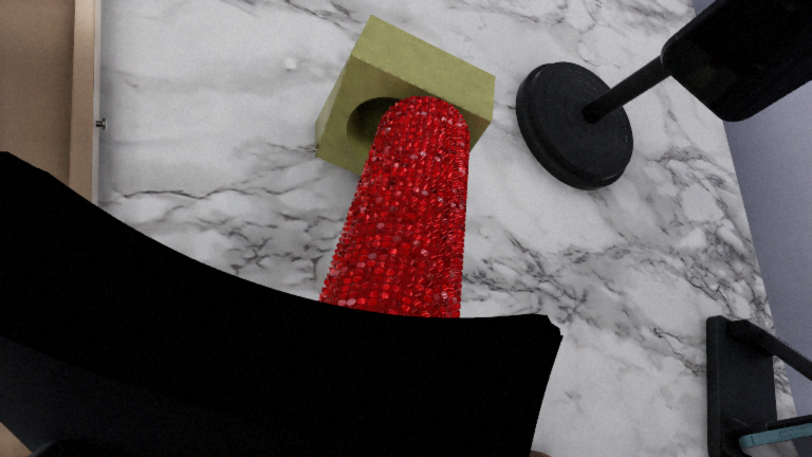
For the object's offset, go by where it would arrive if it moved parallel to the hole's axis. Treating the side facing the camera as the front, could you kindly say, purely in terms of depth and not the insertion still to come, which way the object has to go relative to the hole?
Toward the back
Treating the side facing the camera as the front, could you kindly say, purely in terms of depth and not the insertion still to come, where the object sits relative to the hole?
In front of it
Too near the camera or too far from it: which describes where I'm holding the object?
Too near the camera.
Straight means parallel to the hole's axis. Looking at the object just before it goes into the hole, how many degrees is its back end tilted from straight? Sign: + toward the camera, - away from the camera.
+5°
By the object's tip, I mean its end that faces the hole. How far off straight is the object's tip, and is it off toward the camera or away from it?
5°, away from the camera
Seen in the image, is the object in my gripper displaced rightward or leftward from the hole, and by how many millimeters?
Rightward, 13.8 mm
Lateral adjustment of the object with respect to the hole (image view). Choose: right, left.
Left
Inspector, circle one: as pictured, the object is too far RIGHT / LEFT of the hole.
Right
